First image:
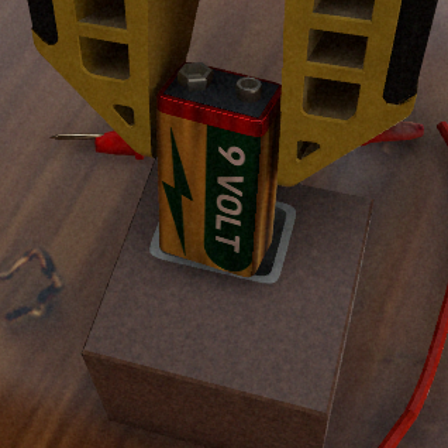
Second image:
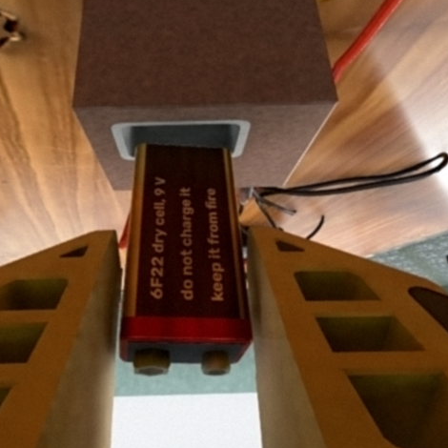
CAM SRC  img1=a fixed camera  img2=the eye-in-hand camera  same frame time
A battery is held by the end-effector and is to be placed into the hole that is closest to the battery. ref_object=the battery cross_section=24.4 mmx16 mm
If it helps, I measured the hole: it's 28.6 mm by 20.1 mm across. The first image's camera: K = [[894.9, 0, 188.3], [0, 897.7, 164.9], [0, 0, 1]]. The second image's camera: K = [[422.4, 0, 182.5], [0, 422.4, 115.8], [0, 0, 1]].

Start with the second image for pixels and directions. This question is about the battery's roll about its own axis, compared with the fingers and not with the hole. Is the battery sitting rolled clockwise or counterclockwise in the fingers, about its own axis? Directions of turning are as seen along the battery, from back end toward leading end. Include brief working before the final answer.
Across its leading end, its midline runs from (135, 160) to (227, 165)
Square in the fingers, that would run from (135, 163) to (227, 162)
So it's rolled about 7° clockwise
Final answer: clockwise
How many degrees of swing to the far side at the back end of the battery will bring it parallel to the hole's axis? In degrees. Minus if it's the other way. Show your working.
If it were straight, the battery would be seen about 69° from end-on
It's seen about 52° from end-on
Its back end leans 69 - 52 = 17° to the near side, so its leading end points to the far side
Final answer: 17
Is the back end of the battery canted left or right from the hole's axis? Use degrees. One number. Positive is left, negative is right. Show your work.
Leading end at (181, 162)
30 mm back along its center line: (182, 274)
If it were straight, that would be at (184, 284)
The difference has a component of 1.6 px left
At about 4.49 px/mm, that's 1.6 / 4.49 = 0.4 mm
Its back end leans asin(0.4 / 30) = 1° that way, so its leading end points right
Final answer: 1
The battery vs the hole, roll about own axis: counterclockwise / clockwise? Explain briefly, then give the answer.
Across its leading end, its midline runs from (135, 160) to (227, 165)
Matched to the hole, that would run from (135, 163) to (227, 162)
So it's rolled about 6° clockwise
Final answer: clockwise
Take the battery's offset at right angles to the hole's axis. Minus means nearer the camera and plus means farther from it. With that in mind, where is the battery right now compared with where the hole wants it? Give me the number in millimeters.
+6.1 mm
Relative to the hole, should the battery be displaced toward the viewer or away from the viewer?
Toward the viewer
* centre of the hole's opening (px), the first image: (223, 230)
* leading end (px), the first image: (215, 245)
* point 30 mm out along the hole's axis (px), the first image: (218, 161)
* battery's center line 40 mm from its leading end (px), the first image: (220, 110)
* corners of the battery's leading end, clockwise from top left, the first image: (183, 211), (274, 238), (251, 282), (156, 251)
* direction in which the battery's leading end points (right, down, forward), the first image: [-0.01, 0.78, 0.63]
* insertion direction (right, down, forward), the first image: [0.07, 0.57, 0.82]
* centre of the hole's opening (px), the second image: (181, 142)
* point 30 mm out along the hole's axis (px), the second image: (184, 265)
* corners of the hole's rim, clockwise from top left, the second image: (119, 126), (242, 122), (233, 155), (129, 158)
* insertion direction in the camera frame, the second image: [-0.03, -0.89, 0.46]
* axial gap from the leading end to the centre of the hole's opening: 3.3 mm
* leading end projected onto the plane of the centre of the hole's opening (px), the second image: (181, 151)
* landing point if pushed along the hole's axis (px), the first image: (216, 251)
